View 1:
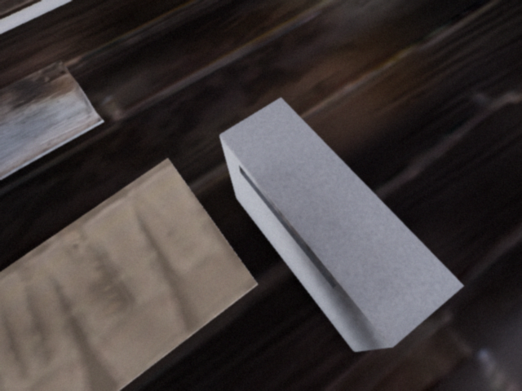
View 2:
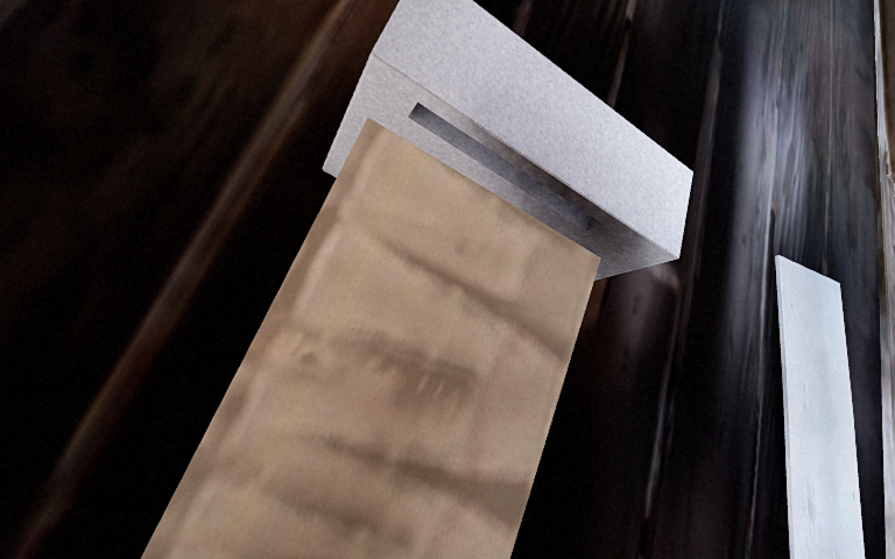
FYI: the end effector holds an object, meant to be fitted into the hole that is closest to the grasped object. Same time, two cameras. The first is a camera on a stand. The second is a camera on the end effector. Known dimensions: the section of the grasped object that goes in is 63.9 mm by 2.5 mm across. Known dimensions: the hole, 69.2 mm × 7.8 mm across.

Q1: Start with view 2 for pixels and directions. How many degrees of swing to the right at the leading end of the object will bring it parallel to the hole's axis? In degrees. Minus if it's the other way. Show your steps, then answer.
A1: Leading end at (493, 196)
50 mm back along its center line: (409, 409)
If it were straight, that would be at (416, 411)
The difference has a component of 8.3 px to the left
At about 5.19 px/mm, that's 8.3 / 5.19 = 1.6 mm
Its rear end leans asin(1.6 / 50) = 2° that way, so its leading end points to the right
So: -2

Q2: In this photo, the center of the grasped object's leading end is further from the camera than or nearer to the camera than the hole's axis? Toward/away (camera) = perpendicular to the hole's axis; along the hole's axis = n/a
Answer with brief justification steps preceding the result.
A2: View 2: leading end at (493, 196), hole at (511, 173)
View 1: leading end at (209, 215), hole at (283, 222)
Let g be the gap along the axis, d the offset away from view 2's camera, and s the offset to the right in view 2
s ≈ -2.4 mm
In view 2 it looks 5.9 mm out along the axis: 0.81 g + 0.59 d + 0.01 s = 5.9
In view 1 it looks -18.3 mm across the axis (down is positive): 0.63 d + 0.78 s = -18.3
Solving: g = 26.3 mm, d = -26.1 mm
So: Nearer

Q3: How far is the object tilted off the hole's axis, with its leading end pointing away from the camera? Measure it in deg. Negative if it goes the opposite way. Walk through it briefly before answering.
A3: If it were straight, the object would be seen about 57° from end-on
It's seen about 62° from end-on
Its rear end leans 62 - 57 = 5° further from the camera, so its leading end points nearer to the camera
So: -5

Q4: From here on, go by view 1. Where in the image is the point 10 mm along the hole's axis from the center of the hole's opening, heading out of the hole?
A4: (264, 235)

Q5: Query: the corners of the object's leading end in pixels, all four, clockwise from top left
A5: (167, 157), (169, 160), (258, 284), (257, 283)

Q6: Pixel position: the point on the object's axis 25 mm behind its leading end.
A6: (154, 255)

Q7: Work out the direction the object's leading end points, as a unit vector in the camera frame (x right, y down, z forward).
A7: [0.80, -0.58, 0.13]

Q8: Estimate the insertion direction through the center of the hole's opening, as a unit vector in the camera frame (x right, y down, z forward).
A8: [0.81, -0.54, 0.21]

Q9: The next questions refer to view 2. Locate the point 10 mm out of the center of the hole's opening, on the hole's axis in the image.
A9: (501, 200)

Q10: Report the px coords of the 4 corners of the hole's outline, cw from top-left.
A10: (417, 102), (603, 223), (586, 230), (407, 117)

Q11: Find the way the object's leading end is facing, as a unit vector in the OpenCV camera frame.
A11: [0.36, -0.89, 0.26]

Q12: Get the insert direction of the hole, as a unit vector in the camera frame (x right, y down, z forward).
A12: [0.33, -0.88, 0.35]

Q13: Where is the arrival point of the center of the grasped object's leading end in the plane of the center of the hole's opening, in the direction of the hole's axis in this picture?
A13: (523, 110)

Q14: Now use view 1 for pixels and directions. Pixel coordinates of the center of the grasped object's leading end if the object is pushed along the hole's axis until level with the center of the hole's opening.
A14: (264, 179)

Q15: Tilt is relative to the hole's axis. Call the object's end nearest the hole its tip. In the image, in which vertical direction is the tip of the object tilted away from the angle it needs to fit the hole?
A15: Up

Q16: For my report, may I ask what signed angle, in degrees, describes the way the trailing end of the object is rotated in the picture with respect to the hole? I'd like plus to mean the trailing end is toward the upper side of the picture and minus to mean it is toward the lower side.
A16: -2°

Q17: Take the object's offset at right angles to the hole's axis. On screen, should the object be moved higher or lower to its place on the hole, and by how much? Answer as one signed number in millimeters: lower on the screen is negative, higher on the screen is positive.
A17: -19.4 mm
